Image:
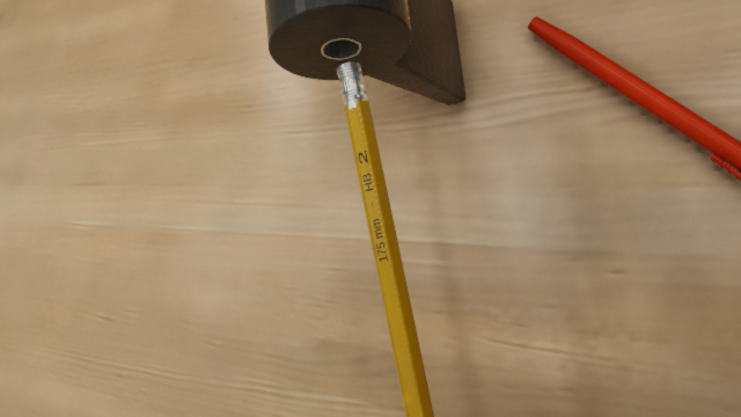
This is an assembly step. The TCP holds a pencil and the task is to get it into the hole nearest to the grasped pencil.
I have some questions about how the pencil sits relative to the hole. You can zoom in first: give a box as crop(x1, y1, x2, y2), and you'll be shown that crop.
crop(280, 0, 490, 210)
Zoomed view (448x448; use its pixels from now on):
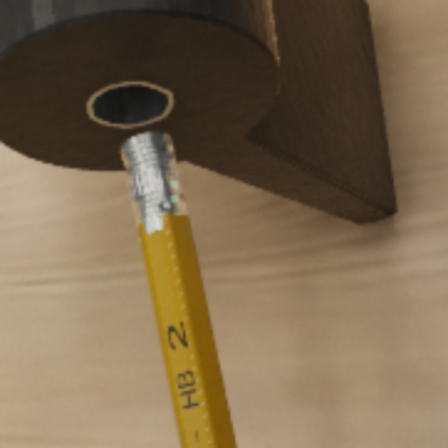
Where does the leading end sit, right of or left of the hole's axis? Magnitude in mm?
1.7 mm right
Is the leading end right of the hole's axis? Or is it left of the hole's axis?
Right
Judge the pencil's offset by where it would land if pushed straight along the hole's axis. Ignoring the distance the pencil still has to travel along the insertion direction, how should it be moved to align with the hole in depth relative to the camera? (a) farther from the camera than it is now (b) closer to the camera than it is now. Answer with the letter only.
a
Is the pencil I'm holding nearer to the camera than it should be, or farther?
It's nearer than it should be.
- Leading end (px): (146, 145)
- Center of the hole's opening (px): (130, 105)
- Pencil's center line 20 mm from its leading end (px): (173, 277)
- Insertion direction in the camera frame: [-0.11, -0.99, 0.12]
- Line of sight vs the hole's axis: 62°
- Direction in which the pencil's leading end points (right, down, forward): [-0.20, -0.97, 0.13]
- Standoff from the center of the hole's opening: 9.2 mm
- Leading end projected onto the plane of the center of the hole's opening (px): (139, 85)
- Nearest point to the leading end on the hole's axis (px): (136, 163)
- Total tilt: 5°
